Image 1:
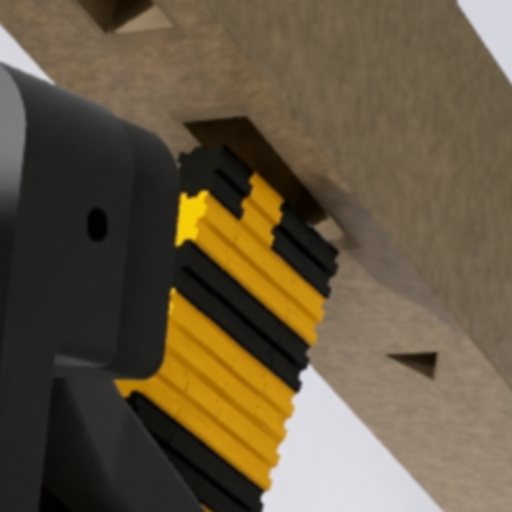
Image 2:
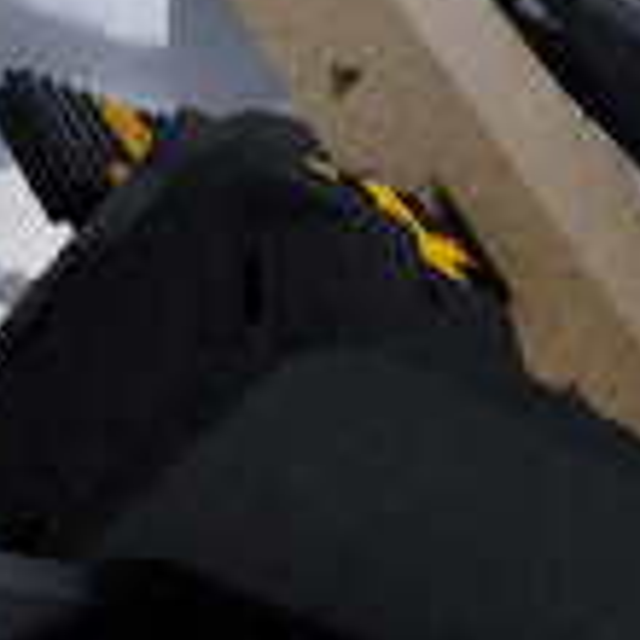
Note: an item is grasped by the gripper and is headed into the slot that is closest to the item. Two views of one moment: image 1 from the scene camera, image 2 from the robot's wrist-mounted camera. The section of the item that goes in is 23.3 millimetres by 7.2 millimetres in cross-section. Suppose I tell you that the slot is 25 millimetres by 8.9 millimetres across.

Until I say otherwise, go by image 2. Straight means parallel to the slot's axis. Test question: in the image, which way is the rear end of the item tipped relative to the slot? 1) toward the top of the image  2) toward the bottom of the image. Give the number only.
1
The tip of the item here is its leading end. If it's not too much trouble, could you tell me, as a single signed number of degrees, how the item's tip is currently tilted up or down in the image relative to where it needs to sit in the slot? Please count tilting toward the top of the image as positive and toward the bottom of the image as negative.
-3°
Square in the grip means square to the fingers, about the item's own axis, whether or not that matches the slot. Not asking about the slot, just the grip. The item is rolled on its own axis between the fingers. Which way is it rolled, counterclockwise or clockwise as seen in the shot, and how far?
Counterclockwise, 10°
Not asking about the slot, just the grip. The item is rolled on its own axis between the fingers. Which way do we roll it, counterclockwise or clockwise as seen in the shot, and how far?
Clockwise, 10°
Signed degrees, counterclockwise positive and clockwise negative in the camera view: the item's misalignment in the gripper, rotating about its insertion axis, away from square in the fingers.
10°
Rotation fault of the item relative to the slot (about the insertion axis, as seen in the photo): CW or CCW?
CCW
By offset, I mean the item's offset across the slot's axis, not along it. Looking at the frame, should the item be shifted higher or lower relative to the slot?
Higher
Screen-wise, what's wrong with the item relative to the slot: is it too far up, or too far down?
It's too far down on the screen.
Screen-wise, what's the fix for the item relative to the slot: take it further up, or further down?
Take it further up on the screen.
